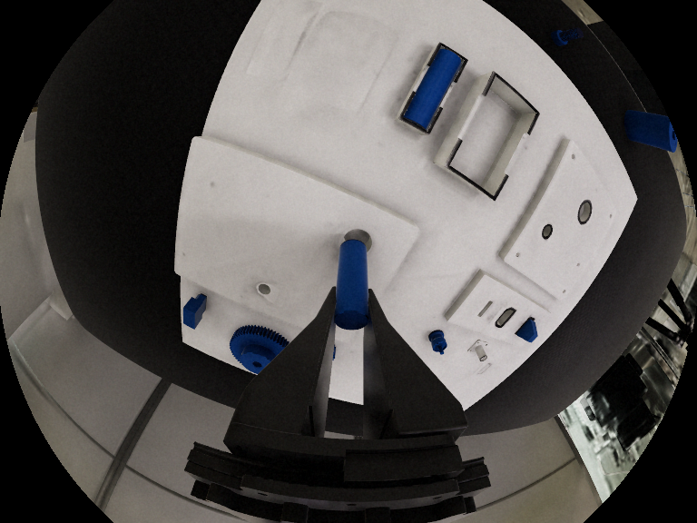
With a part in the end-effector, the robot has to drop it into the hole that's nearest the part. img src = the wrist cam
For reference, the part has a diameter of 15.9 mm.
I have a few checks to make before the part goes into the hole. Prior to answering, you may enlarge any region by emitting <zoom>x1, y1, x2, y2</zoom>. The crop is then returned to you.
<zoom>280, 190, 410, 320</zoom>
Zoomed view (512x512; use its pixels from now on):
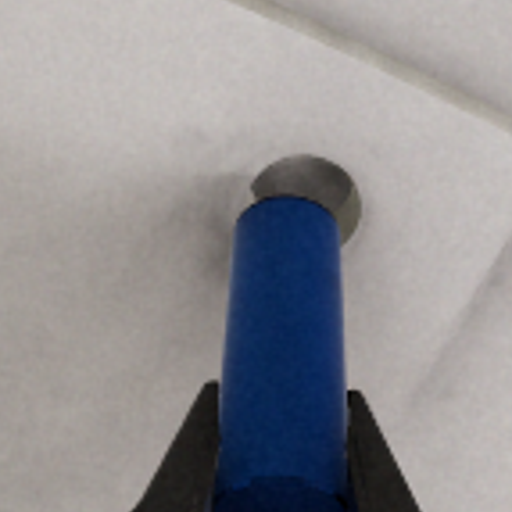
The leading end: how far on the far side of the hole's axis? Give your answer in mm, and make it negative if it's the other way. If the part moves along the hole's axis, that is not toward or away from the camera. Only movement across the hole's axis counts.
2.3
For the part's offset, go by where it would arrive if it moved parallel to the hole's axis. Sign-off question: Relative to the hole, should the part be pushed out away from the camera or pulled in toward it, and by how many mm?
In toward the camera, 2.3 mm
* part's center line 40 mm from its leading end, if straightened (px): (287, 392)
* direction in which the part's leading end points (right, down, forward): [0.03, -0.68, 0.73]
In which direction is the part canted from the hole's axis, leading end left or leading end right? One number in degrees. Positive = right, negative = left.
1
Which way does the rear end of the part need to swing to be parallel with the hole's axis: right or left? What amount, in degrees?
right, 1°
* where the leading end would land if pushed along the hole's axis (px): (286, 223)
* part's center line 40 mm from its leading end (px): (281, 455)
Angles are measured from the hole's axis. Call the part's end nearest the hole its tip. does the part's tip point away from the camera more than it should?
no
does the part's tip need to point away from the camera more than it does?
yes
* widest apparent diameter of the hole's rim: 114 px
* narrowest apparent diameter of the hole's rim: 104 px
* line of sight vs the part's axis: 40°
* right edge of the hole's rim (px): (360, 208)
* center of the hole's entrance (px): (303, 209)
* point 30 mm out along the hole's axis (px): (307, 309)
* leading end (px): (286, 235)
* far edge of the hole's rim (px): (304, 260)
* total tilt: 14°
